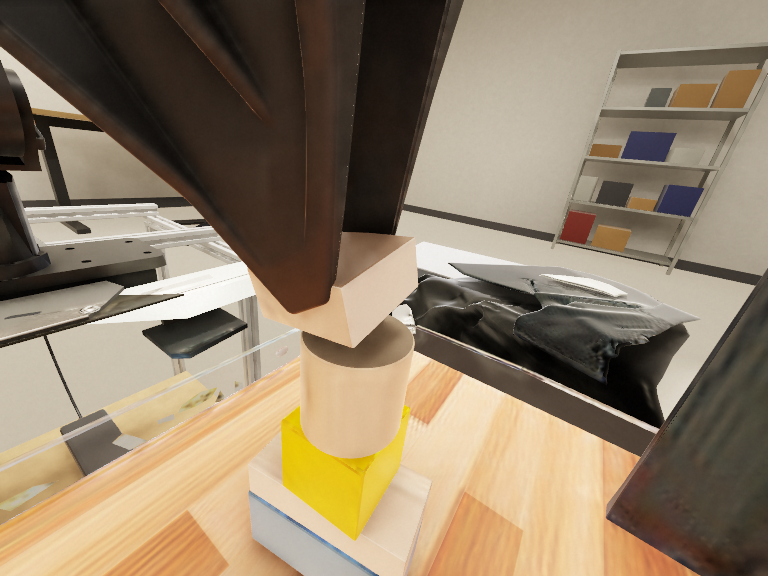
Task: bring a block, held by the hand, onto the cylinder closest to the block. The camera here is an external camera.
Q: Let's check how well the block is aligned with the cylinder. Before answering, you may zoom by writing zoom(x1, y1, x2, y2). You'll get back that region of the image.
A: zoom(200, 190, 480, 470)
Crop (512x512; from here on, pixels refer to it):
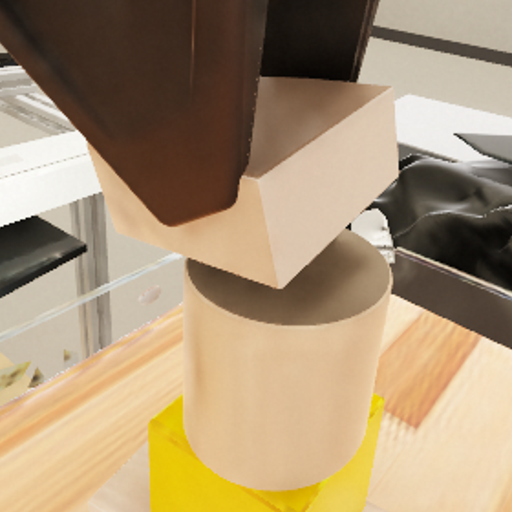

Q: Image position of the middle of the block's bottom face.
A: [263, 204]

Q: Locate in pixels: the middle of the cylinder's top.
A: [290, 261]

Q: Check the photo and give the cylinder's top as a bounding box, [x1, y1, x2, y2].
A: [183, 214, 393, 326]

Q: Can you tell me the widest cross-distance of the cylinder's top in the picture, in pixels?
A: 210 px

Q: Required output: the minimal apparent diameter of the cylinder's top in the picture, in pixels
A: 112 px

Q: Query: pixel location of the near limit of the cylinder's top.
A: [288, 327]

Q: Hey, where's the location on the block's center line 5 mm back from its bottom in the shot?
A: [257, 173]

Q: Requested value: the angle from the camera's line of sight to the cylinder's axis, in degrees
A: 58°

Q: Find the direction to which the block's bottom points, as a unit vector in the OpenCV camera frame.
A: [0.11, 0.88, 0.46]

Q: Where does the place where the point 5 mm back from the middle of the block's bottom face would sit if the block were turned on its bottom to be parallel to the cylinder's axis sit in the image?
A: [265, 172]

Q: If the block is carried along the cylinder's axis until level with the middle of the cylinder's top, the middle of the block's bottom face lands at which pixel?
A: [260, 252]

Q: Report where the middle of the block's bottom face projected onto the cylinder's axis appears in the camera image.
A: [295, 212]

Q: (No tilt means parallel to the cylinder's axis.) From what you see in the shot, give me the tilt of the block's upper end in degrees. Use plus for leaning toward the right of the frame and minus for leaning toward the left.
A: -13°

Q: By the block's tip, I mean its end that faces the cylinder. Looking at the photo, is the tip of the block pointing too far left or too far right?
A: It's pointing too far right.

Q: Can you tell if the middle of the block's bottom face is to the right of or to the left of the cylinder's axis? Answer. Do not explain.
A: Left

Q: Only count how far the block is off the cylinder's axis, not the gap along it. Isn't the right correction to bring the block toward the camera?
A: Yes

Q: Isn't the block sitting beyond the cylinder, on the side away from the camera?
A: Yes

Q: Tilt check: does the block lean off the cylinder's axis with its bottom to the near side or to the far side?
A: Far side

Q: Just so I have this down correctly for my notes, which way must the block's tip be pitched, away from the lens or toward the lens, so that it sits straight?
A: Toward
